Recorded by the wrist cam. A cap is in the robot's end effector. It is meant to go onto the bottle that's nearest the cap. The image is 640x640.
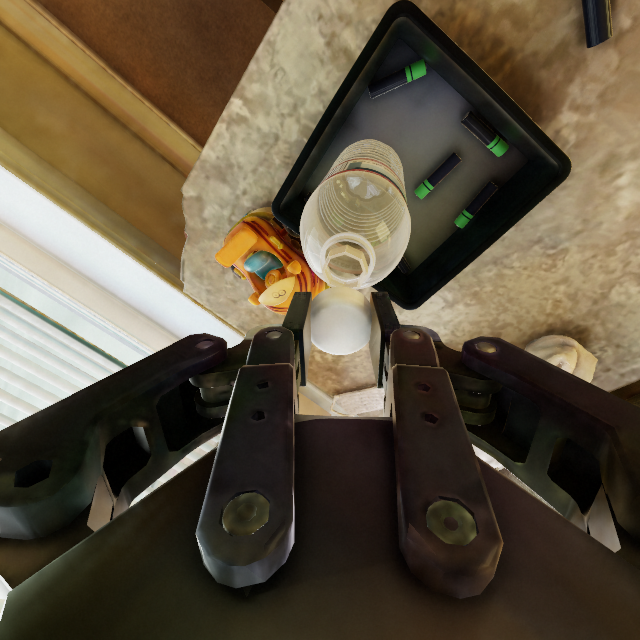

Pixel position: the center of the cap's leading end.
[339, 315]

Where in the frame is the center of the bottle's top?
[344, 272]

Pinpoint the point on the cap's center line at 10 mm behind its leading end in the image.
[340, 328]

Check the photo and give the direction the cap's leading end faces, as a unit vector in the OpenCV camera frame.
[0.04, -0.53, 0.85]

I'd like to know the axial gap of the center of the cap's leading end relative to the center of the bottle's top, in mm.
28 mm

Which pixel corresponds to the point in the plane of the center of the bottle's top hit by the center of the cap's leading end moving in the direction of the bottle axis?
[347, 282]

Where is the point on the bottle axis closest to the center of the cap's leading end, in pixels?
[336, 304]

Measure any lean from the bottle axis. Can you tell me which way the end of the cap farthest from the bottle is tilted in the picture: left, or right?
Right

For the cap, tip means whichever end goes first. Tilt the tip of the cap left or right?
Right

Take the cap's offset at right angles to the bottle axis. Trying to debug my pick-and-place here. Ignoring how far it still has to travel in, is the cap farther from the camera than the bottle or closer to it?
Farther

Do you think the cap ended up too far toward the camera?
No

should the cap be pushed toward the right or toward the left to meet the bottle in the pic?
toward the left

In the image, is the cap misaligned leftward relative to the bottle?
No
